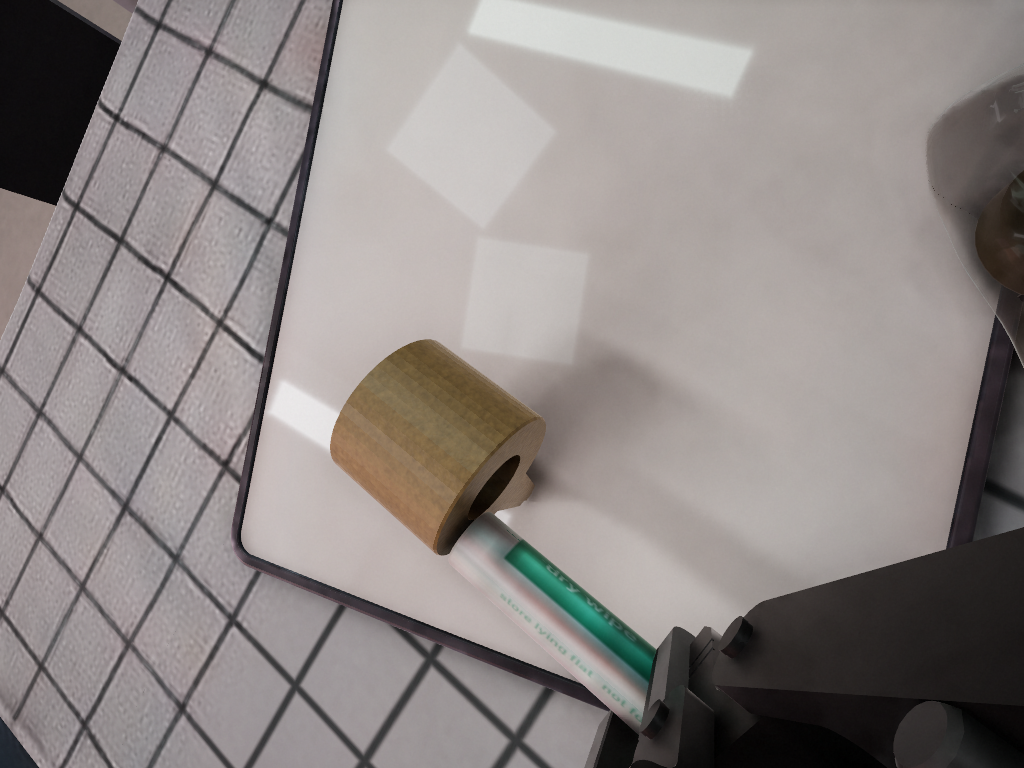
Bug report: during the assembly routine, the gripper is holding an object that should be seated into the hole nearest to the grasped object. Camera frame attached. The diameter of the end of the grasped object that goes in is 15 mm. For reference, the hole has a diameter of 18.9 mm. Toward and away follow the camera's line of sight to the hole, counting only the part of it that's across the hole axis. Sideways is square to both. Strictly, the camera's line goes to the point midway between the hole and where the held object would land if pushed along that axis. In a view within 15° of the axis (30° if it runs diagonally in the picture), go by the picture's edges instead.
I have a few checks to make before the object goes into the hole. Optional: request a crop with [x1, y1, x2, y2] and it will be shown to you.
[360, 350, 740, 730]
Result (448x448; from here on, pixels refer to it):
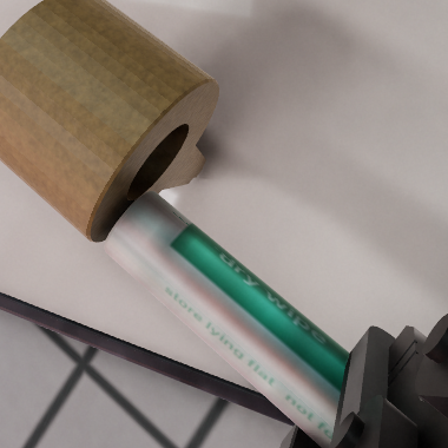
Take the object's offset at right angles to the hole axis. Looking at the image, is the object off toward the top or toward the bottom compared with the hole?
It's off toward the bottom of the image.
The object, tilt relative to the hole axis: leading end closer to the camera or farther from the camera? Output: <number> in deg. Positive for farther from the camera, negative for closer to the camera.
0
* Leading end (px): x=126, y=217
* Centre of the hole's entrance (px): x=158, y=162
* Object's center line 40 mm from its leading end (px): x=292, y=361
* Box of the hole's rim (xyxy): [127, 123, 188, 200]
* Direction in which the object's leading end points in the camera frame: [-0.77, -0.56, 0.31]
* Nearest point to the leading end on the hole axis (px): x=164, y=166
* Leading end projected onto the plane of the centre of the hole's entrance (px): x=121, y=213
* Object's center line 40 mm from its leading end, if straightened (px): x=292, y=361
